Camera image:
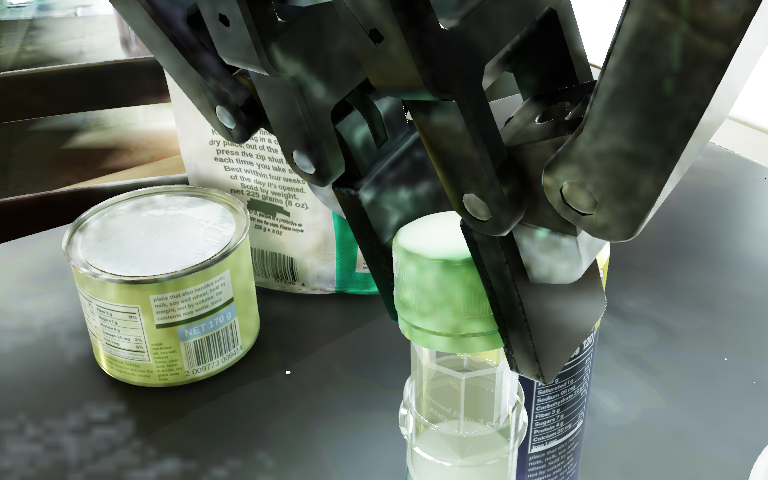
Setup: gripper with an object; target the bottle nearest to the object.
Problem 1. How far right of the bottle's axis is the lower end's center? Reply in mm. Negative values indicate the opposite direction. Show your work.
Lower end at (465, 320), bottle at (465, 342)
Gap along the axis ≈ 5.2 mm
Pushed straight on, it lands at (464, 342)
Its miss has a component of 0.8 px left
Scale that way ≈ 5.26 px/mm
Offset = 0.8 / 5.26 = 0.2 mm
Answer: -0.2
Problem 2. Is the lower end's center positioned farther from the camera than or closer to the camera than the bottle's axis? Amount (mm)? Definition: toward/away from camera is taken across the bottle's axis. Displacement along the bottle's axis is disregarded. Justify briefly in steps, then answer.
Lower end at (465, 320), bottle at (465, 342)
Gap along the axis ≈ 5.2 mm
Pushed straight on, it lands at (464, 342)
Its miss has a component of 0.5 px farther from the camera
Scale that way ≈ 3.29 px/mm
Offset = 0.5 / 3.29 = 0.2 mm
Answer: Farther, 0.2 mm
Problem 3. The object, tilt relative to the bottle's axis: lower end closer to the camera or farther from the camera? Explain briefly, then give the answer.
If it were straight, the object would be seen about 53° from end-on
It's seen about 62° from end-on
Its top leans 62 - 53 = 9° farther from the camera, so its lower end points closer to the camera
Answer: Closer
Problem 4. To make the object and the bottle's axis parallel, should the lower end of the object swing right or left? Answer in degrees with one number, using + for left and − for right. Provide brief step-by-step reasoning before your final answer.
Lower end at (465, 320)
10 mm back along its center line: (463, 271)
If it were straight, that would be at (466, 276)
The difference has a component of 3.5 px left
At about 5.51 px/mm, that's 3.5 / 5.51 = 0.6 mm
Its top leans asin(0.6 / 10) = 3° that way, so its lower end points right
Answer: 3
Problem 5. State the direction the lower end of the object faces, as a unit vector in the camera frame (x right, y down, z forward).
[0.07, 0.92, 0.38]
